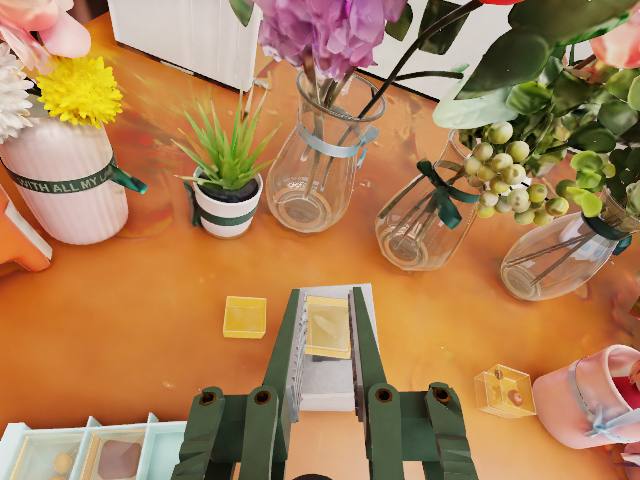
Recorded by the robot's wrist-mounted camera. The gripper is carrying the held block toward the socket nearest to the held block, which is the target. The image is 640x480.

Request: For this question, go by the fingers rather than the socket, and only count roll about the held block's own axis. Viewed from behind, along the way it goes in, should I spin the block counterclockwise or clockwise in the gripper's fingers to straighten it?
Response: counterclockwise
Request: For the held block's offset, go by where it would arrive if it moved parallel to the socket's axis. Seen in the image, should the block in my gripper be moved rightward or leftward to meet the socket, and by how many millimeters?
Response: Rightward, 4 mm
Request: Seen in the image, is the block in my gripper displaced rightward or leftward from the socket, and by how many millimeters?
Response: Leftward, 4 mm
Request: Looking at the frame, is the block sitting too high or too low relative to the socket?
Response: Too high
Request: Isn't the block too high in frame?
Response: Yes
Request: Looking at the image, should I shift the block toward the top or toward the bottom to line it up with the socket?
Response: Shift it toward the bottom of the image.
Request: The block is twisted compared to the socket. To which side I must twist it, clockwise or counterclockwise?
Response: Counterclockwise
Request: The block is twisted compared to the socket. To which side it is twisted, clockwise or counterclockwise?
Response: Clockwise
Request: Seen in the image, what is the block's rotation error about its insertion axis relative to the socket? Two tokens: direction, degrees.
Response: clockwise 9.9
